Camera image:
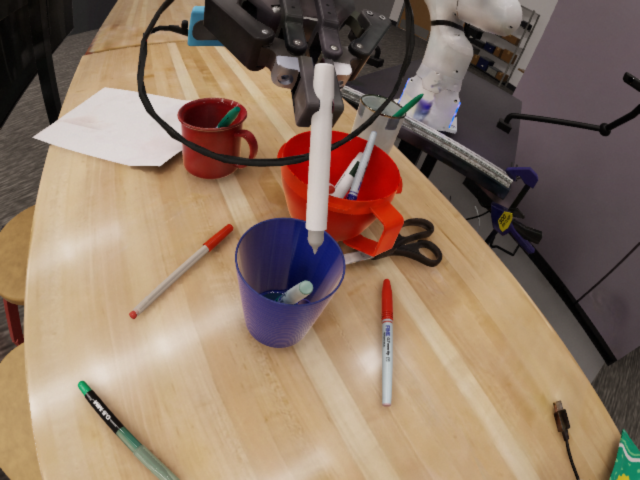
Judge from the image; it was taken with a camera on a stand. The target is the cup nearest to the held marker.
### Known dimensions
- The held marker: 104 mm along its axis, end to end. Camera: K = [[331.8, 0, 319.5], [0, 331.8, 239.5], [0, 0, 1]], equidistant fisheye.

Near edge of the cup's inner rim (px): [278, 301]
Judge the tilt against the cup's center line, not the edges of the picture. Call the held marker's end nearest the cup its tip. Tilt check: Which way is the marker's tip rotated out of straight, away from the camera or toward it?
The tip is rotated 30° toward the camera.
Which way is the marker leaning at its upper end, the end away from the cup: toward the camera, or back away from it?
Back away from it
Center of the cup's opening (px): [291, 257]
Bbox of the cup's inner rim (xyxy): [237, 219, 343, 303]
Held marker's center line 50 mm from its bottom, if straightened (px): [336, 185]
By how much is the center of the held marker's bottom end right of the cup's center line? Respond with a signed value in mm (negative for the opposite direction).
+14
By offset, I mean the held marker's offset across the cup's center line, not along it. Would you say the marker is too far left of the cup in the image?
No
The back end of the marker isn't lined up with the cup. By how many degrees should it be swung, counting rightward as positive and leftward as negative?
+13°
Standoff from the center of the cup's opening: 45 mm
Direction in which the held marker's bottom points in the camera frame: [-0.05, 0.96, 0.29]
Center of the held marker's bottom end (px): [314, 254]
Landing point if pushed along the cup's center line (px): [301, 295]
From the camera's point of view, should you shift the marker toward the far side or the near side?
The far side
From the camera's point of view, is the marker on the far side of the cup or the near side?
The near side
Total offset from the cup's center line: 33 mm
